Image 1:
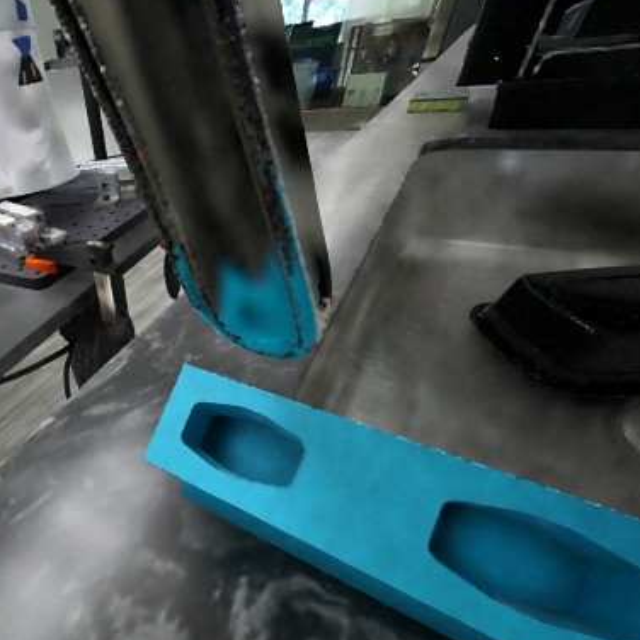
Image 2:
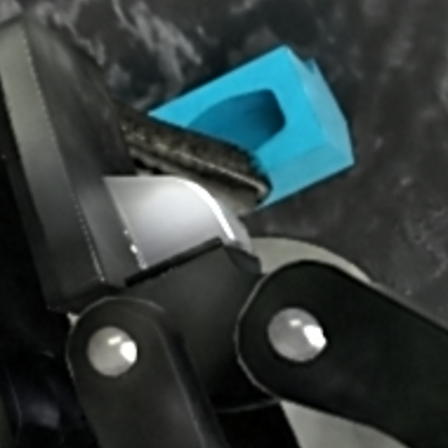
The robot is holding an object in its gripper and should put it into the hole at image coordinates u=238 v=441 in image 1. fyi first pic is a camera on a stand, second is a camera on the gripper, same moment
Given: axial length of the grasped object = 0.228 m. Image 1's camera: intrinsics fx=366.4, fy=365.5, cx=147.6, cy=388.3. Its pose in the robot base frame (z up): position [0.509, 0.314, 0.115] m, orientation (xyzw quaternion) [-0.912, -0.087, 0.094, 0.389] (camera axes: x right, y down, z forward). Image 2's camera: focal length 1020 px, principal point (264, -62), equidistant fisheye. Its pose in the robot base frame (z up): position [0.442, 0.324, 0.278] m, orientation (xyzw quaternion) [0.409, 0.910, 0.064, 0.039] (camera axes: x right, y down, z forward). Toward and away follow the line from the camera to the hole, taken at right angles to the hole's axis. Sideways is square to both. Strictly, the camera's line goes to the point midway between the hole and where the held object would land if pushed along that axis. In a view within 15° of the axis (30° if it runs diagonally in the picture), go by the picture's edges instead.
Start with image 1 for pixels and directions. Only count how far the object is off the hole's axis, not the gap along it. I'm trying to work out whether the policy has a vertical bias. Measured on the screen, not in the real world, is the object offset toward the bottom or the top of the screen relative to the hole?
Top

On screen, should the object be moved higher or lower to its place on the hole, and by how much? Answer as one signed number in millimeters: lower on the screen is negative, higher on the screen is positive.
-18.0 mm

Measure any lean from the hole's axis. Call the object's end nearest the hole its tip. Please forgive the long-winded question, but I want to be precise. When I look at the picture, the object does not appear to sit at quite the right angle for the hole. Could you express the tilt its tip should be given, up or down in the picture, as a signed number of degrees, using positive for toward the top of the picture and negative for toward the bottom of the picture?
-3°

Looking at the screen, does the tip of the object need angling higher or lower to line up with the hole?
Lower

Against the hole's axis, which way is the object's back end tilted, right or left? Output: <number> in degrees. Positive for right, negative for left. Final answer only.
0
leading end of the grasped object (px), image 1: (268, 340)
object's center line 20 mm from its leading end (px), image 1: (255, 297)
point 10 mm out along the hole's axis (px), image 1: (229, 435)
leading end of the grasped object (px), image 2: (244, 199)
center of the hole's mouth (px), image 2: (230, 129)
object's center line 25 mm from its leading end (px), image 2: (200, 177)
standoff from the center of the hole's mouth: 1.22 cm
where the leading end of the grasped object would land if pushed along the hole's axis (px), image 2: (260, 207)
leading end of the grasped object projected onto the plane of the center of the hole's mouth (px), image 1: (274, 359)
